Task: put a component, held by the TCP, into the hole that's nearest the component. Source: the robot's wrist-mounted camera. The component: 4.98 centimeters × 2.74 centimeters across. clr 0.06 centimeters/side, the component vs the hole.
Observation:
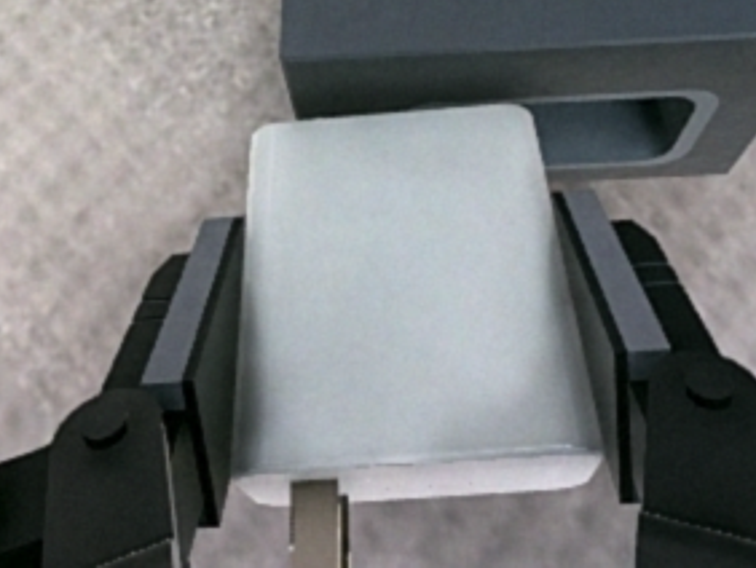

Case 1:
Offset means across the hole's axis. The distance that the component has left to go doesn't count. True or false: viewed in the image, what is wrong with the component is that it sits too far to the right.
False
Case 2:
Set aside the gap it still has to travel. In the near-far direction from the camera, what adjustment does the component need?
Move it farther from the camera.
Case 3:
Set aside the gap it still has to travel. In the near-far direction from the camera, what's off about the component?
It's too near the camera.
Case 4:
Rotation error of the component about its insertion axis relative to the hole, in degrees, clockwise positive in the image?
-1.9
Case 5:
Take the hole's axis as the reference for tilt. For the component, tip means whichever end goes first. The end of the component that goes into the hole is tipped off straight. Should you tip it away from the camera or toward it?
toward
